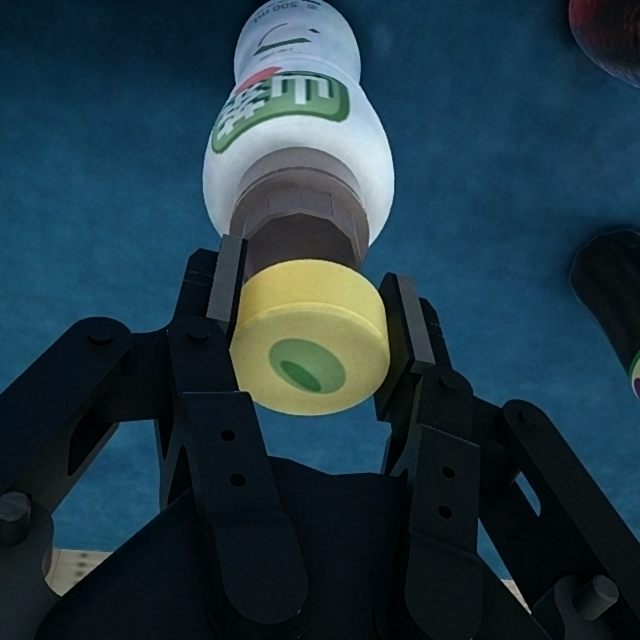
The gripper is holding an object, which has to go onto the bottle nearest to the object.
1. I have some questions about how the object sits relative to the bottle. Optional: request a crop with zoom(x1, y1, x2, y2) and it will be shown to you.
zoom(180, 170, 420, 410)
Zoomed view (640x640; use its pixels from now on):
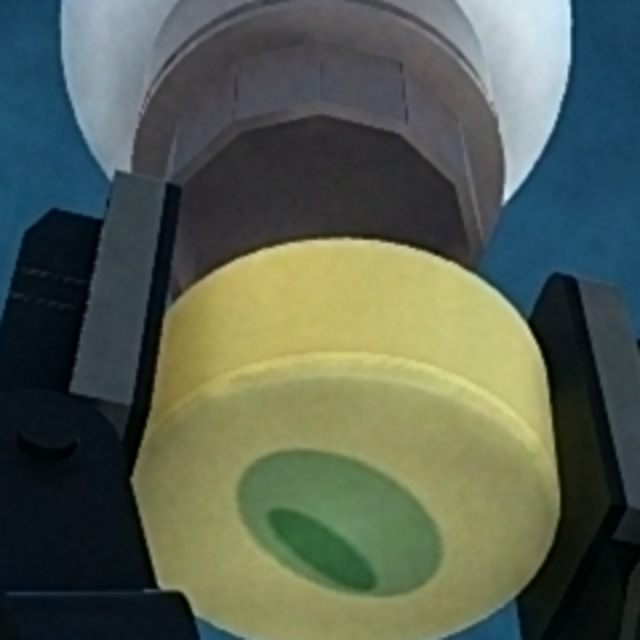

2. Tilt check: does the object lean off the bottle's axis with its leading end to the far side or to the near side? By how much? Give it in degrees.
8° to the near side

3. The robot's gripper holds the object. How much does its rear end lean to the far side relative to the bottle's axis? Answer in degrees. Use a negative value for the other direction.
8

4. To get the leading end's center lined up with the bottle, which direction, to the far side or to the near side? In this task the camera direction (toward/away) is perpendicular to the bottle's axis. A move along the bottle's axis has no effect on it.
Near side

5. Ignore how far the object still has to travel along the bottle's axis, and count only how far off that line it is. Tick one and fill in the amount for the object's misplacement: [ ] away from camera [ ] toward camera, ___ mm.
Away from camera, 6.1 mm

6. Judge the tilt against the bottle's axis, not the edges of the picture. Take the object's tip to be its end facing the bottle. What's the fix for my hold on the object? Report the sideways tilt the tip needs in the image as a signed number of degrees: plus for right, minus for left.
-2°

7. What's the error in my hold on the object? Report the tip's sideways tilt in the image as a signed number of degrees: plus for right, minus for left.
2°
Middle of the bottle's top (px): [318, 251]
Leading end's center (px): [343, 390]
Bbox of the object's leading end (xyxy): [140, 231, 545, 526]
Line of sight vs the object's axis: 44°
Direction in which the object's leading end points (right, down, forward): [0.00, -0.69, 0.72]
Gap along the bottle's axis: 1.67 cm
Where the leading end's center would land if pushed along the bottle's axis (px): [340, 299]
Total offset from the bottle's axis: 0.64 cm
